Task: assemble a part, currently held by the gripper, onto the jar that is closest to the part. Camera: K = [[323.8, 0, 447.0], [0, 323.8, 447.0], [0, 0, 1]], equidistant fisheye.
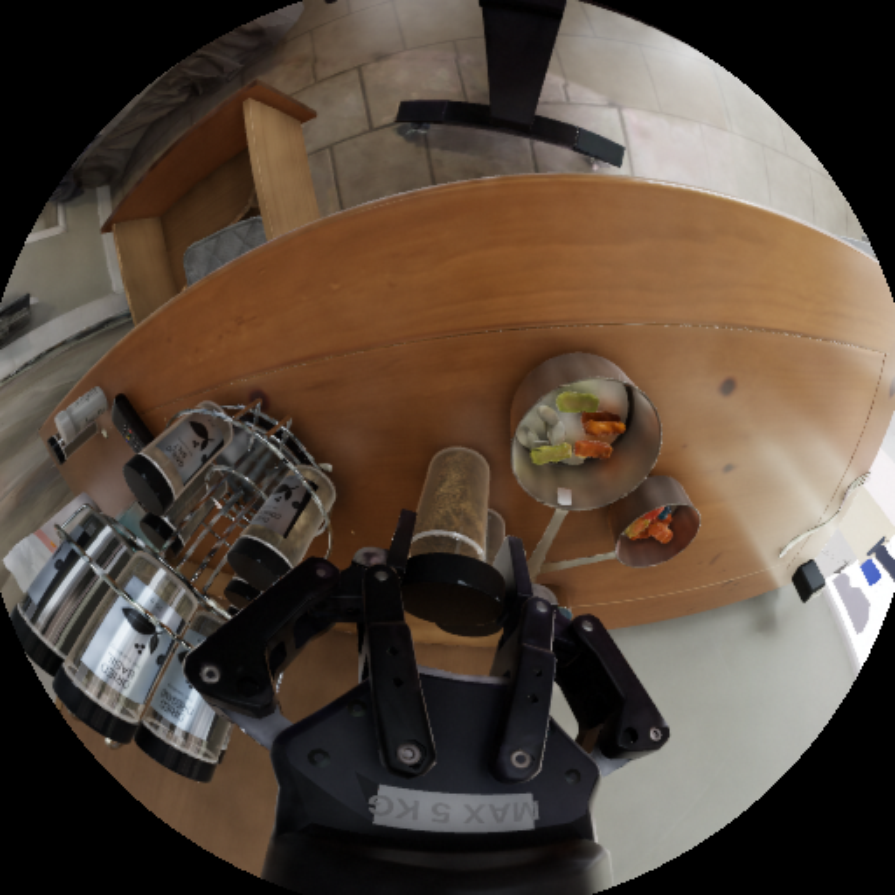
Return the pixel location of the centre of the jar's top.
(444, 559)

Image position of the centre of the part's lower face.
(451, 581)

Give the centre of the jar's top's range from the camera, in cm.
17.5 cm

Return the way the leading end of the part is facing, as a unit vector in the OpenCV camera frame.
[0.15, -0.61, 0.77]

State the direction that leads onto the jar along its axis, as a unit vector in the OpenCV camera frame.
[0.13, -0.56, 0.82]

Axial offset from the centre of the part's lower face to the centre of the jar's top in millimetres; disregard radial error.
28.1 mm

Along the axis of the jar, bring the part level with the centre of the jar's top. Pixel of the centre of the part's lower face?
(459, 531)

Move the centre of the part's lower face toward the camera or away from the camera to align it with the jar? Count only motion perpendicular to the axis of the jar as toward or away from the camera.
Away

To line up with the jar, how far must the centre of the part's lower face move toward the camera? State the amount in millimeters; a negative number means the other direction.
-25.1

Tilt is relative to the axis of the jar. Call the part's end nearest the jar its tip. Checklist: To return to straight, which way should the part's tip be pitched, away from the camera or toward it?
The tip should be pitched 4° away from the camera.

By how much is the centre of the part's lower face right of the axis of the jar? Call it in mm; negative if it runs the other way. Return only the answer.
5.1
